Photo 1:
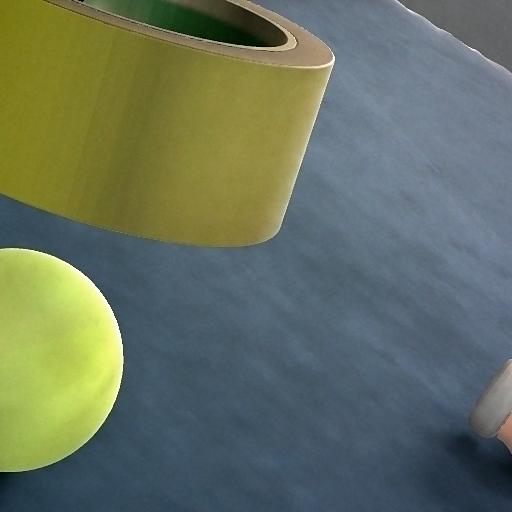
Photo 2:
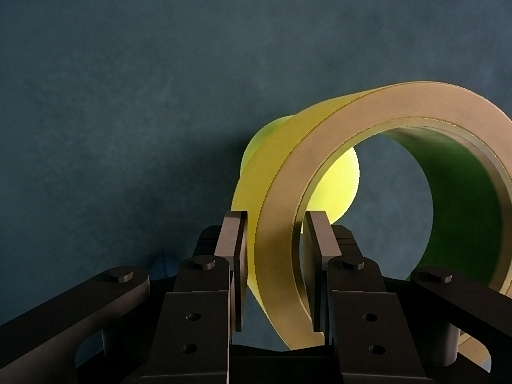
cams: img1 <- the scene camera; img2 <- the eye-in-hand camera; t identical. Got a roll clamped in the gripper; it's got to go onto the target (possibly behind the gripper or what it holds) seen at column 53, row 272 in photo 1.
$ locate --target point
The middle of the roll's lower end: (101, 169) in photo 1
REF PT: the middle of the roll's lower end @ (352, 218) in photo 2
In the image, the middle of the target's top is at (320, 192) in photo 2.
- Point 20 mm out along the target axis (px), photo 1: (80, 216)
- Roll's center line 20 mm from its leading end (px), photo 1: (121, 100)
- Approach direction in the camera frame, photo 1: [-0.43, 0.80, 0.42]
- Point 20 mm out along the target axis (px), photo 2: (337, 206)
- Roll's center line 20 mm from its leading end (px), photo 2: (372, 226)
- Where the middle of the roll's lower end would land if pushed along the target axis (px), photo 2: (320, 191)
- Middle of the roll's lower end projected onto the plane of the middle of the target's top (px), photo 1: (52, 271)
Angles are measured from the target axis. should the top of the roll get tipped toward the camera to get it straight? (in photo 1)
yes
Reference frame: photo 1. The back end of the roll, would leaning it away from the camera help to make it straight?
No
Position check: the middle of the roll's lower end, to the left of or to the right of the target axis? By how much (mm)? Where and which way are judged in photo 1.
0.4 mm left
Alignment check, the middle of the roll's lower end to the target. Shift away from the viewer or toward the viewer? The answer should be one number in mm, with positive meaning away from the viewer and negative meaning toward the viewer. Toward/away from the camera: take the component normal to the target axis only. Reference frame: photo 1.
-0.6
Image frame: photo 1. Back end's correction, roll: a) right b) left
a
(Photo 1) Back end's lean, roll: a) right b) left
b
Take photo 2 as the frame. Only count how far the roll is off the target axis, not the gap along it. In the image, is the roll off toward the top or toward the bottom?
Top
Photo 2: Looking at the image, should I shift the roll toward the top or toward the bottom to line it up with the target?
Shift it toward the bottom of the image.
